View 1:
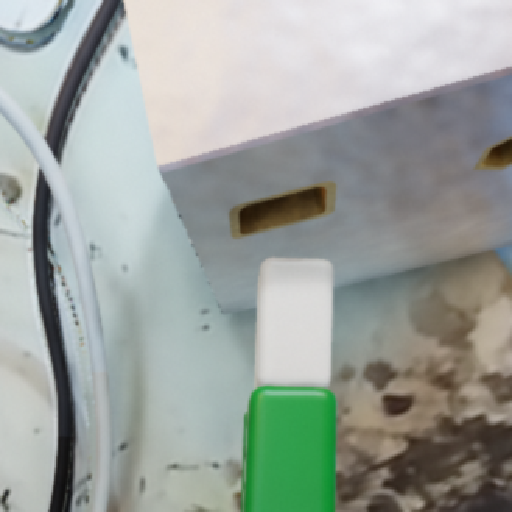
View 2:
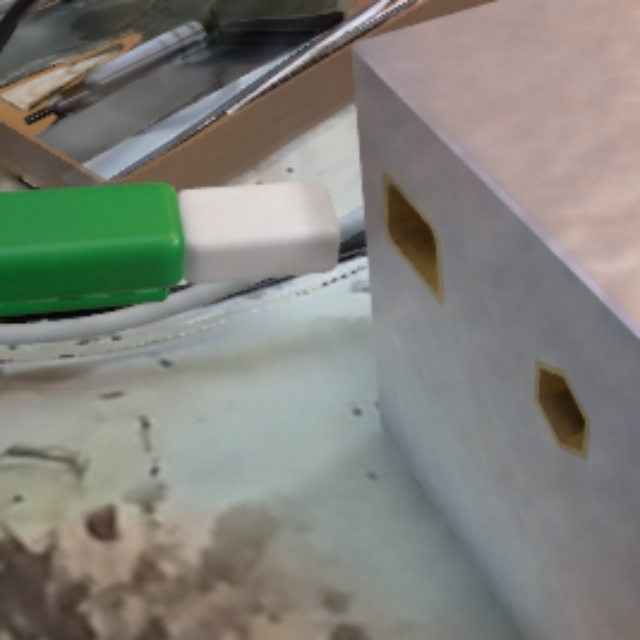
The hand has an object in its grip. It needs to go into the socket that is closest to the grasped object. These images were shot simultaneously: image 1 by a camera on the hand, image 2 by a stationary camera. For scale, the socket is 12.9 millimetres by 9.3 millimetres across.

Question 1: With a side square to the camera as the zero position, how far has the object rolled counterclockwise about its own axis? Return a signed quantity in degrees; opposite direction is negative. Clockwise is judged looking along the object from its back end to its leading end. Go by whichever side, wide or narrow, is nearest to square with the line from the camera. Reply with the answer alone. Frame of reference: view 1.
-6.6
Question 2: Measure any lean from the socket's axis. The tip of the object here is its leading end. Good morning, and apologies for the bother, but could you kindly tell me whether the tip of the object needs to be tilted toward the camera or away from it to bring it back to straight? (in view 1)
Toward
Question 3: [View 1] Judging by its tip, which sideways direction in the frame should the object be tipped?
Left
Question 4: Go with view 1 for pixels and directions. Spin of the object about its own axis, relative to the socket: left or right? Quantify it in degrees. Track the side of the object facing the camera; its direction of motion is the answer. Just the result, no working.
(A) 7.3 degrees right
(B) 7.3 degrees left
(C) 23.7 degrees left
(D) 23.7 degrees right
A
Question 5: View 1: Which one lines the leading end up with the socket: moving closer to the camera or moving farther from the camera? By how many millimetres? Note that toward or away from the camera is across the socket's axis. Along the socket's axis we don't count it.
5 mm farther
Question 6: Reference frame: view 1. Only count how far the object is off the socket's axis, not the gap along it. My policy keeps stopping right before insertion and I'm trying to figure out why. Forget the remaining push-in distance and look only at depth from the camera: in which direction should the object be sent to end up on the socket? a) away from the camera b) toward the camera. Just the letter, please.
a
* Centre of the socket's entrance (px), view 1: (282, 211)
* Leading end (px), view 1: (295, 267)
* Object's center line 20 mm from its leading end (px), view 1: (290, 413)
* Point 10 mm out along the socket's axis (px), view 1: (295, 280)
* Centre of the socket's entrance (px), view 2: (411, 235)
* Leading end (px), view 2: (333, 225)
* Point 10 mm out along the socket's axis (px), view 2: (335, 262)
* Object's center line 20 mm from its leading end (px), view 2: (154, 239)
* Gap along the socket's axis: 10 mm
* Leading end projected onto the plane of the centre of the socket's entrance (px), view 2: (409, 199)
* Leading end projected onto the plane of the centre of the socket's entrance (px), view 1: (280, 194)
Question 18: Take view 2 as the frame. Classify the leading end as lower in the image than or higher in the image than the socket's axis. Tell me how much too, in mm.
4 mm higher
